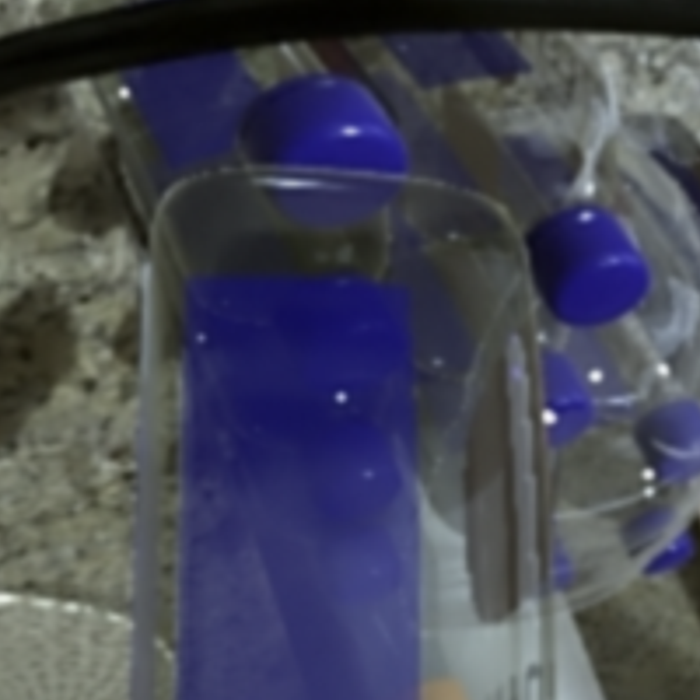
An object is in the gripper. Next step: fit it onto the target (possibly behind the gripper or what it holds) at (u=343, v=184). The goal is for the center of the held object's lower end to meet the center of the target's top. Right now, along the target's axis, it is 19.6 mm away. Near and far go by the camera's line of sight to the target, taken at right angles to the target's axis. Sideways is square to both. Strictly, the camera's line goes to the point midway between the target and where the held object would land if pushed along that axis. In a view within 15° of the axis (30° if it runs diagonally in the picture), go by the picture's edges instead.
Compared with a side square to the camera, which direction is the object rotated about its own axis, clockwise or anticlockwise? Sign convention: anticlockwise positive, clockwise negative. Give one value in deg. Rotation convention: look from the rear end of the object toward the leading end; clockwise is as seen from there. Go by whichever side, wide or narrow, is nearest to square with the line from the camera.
-7
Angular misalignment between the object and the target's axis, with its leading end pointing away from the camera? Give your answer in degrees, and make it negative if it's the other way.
-3
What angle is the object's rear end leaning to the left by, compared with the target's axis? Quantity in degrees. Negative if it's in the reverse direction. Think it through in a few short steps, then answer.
Leading end at (327, 250)
50 mm back along its center line: (333, 486)
If it were straight, that would be at (431, 457)
The difference has a component of 102.9 px to the left
At about 5.95 px/mm, that's 102.9 / 5.95 = 17.3 mm
Its rear end leans asin(17.3 / 50) = 20° that way, so its leading end points to the right
Answer: 20
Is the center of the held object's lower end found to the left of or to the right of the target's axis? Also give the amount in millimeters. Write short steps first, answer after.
Leading end at (327, 250), target at (343, 184)
Gap along the axis ≈ 19.6 mm
Pushed straight on, it lands at (291, 188)
Its miss has a component of 46.7 px to the left
Scale that way ≈ 5.03 px/mm
Offset = 46.7 / 5.03 = 9.3 mm
Answer: Left, 9.3 mm
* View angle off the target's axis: 45°
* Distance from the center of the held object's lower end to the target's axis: 10.6 mm
